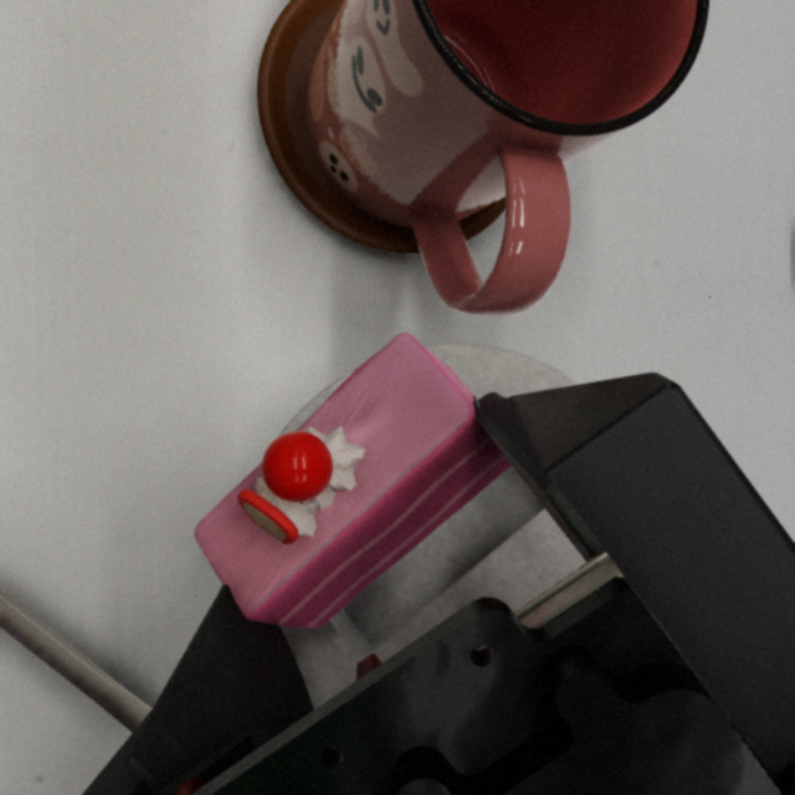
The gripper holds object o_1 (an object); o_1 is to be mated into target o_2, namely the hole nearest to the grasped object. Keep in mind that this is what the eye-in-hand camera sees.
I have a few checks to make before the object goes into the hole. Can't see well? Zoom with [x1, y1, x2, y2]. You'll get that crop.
[110, 300, 600, 790]
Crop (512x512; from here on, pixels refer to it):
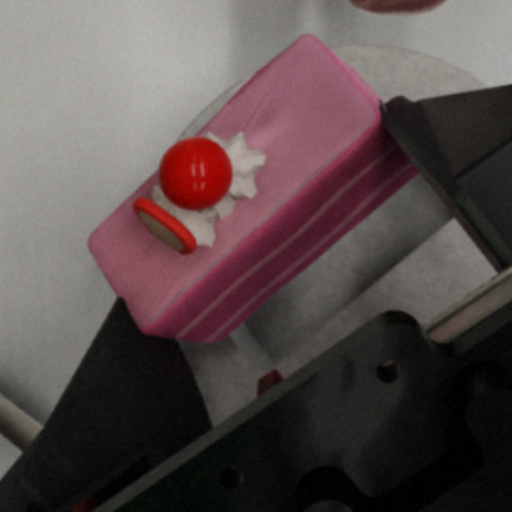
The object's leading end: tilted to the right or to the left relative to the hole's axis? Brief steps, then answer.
Leading end at (286, 212)
30 mm back along its center line: (228, 192)
If it were straight, that would be at (237, 169)
The difference has a component of 9.6 px to the left
At about 4.57 px/mm, that's 9.6 / 4.57 = 2.1 mm
Its tail end leans asin(2.1 / 30) = 4° that way, so its leading end points to the right
Answer: Right
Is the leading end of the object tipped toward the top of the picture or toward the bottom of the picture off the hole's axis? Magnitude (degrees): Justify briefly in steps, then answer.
Leading end at (286, 212)
30 mm back along its center line: (228, 192)
If it were straight, that would be at (237, 169)
The difference has a component of 20.9 px toward the bottom of the picture
At about 4.65 px/mm, that's 20.9 / 4.65 = 4.5 mm
Its tail end leans asin(4.5 / 30) = 9° that way, so its leading end points toward the top of the picture
Answer: Up, 9°
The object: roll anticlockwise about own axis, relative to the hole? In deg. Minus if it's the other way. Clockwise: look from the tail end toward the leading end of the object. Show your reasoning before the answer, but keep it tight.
Across its leading end, its midline runs from (184, 305) to (393, 114)
Matched to the hole, that would run from (187, 309) to (389, 111)
So it's rolled about 2° clockwise
Answer: -2
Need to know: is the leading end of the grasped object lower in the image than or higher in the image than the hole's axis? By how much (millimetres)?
Higher, 1.9 mm
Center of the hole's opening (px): (330, 247)
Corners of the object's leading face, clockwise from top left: (158, 261), (359, 75), (434, 159), (217, 354)
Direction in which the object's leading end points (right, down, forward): [0.38, 0.25, 0.89]
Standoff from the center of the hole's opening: 26.2 mm
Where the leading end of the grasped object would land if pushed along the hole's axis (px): (320, 241)
